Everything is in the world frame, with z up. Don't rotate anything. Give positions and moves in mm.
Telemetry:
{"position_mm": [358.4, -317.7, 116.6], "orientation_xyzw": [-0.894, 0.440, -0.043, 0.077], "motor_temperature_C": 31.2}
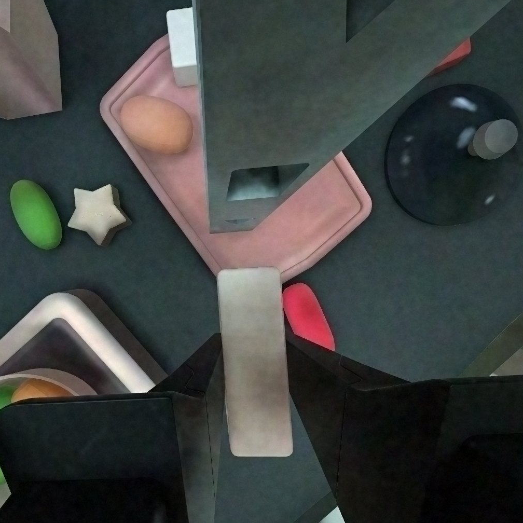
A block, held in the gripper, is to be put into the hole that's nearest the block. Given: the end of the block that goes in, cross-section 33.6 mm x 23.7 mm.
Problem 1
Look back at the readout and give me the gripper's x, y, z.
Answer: [358.4, -317.7, 116.6]
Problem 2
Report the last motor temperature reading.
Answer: 31.2 C
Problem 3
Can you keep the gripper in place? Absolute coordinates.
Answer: [358.4, -317.7, 116.6]
